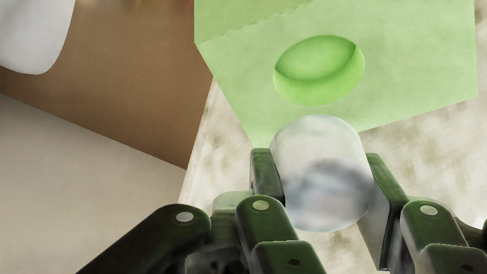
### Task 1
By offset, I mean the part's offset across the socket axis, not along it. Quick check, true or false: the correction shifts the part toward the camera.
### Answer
True
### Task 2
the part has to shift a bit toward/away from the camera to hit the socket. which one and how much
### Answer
toward, 8.7 mm
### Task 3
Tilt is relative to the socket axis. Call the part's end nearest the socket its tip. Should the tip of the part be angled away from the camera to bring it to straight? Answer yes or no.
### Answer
no
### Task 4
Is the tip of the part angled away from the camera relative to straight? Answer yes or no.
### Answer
yes
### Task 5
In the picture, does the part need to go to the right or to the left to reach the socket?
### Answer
It needs to go to the right.
